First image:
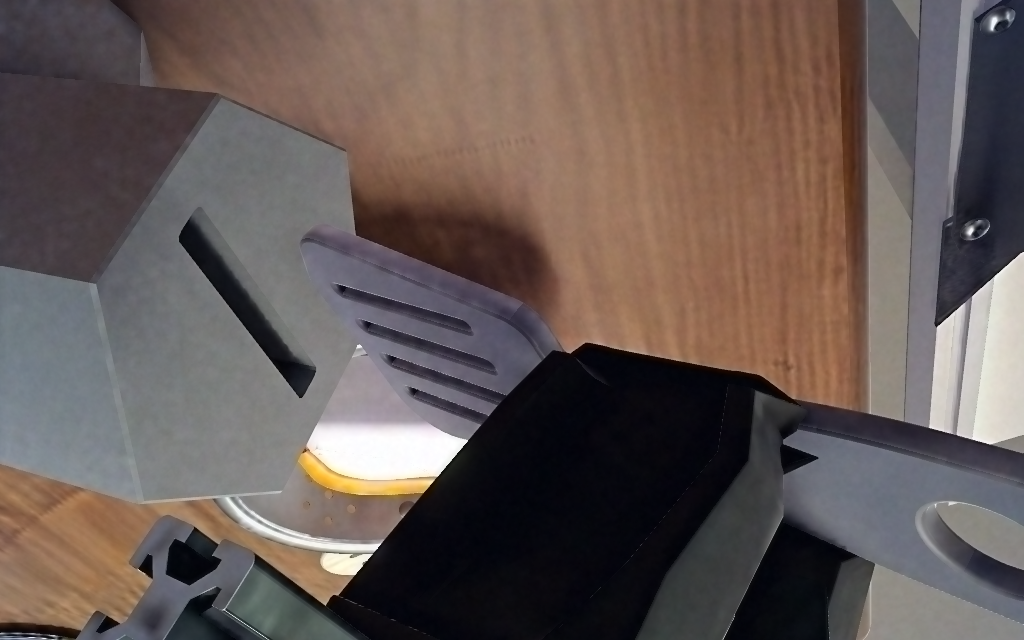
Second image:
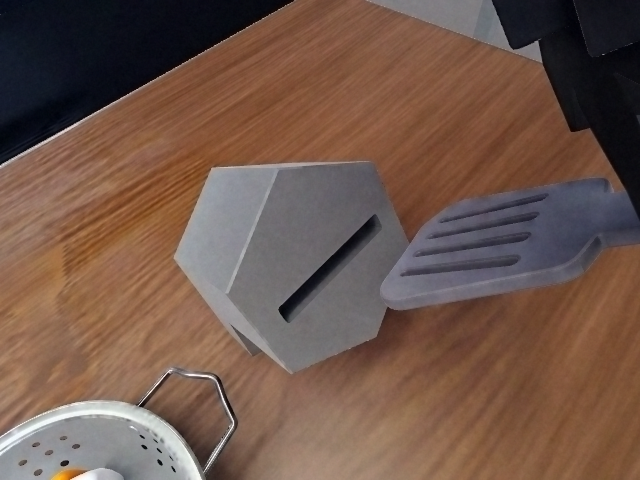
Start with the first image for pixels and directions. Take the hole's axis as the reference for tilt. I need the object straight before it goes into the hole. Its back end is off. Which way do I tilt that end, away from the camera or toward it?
Away from the camera.

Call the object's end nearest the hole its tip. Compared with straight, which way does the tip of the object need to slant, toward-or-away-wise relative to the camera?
Toward the camera

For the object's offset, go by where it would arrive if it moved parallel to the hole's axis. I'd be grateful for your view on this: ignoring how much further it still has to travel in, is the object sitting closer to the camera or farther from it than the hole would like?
closer

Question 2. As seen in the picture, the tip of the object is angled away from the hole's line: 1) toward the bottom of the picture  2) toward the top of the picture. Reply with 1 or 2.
2

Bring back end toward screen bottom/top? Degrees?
Toward screen top, 5°

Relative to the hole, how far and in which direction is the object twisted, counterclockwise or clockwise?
It's twisted 4° clockwise.

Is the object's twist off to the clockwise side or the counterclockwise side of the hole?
clockwise

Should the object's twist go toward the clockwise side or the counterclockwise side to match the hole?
counterclockwise

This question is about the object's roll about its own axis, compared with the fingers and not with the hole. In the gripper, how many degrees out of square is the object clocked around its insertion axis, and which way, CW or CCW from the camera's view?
6° CW

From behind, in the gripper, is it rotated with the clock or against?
with

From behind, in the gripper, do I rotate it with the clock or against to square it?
against
